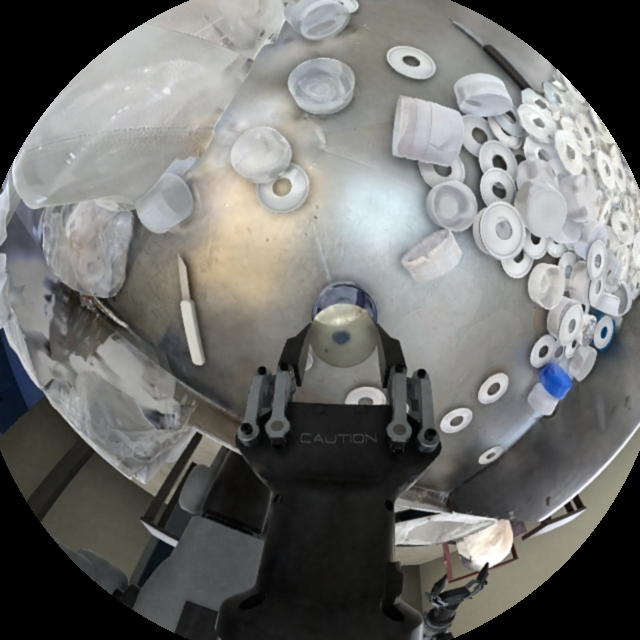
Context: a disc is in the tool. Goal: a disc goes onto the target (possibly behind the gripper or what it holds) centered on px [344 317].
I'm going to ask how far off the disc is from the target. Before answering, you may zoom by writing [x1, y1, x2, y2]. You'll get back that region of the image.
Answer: [290, 270, 430, 410]
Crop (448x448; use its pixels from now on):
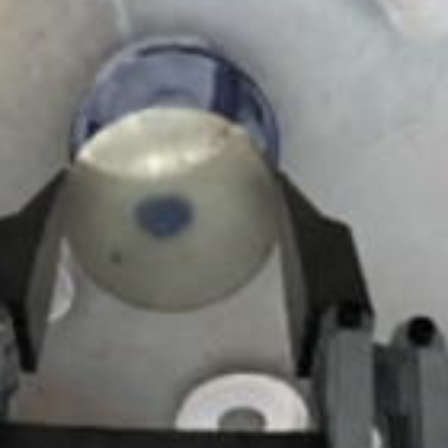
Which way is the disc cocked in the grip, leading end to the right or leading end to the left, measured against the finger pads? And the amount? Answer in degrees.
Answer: Hard to tell from this view: probably between 12° left and 52° right. A closer look or another angle would help.
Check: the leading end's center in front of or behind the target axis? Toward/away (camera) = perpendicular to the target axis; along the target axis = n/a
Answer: Behind
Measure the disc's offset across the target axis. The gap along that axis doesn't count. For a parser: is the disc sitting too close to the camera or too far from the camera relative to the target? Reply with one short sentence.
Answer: It is too far from the camera.
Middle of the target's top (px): (174, 152)
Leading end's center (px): (171, 212)
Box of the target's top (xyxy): [68, 48, 280, 246]
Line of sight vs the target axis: 21°
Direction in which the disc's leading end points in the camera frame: [0.11, -0.31, 0.95]
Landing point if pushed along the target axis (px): (172, 171)
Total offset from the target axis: 6.0 mm
